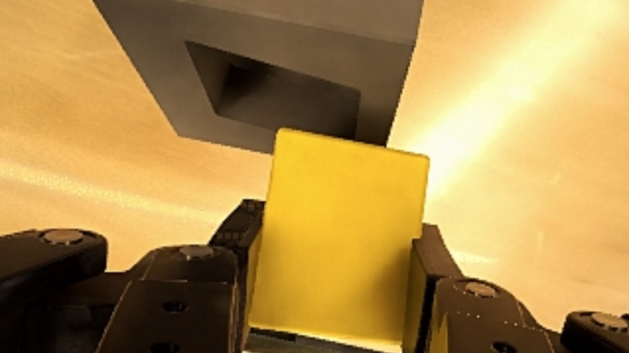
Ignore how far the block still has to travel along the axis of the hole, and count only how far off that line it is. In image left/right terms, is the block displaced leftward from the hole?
No
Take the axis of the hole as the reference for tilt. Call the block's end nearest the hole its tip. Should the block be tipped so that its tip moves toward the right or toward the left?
Its tip should move toward the right.
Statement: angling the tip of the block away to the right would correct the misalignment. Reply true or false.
true
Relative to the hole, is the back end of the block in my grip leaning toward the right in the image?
Yes
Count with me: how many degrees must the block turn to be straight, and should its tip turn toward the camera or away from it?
9 degrees, away from the camera.
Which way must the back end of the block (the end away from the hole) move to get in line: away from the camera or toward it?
Toward it
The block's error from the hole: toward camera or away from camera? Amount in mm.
Away from camera, 9.1 mm.
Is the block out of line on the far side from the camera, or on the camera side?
On the far side from the camera, 9.1 mm.
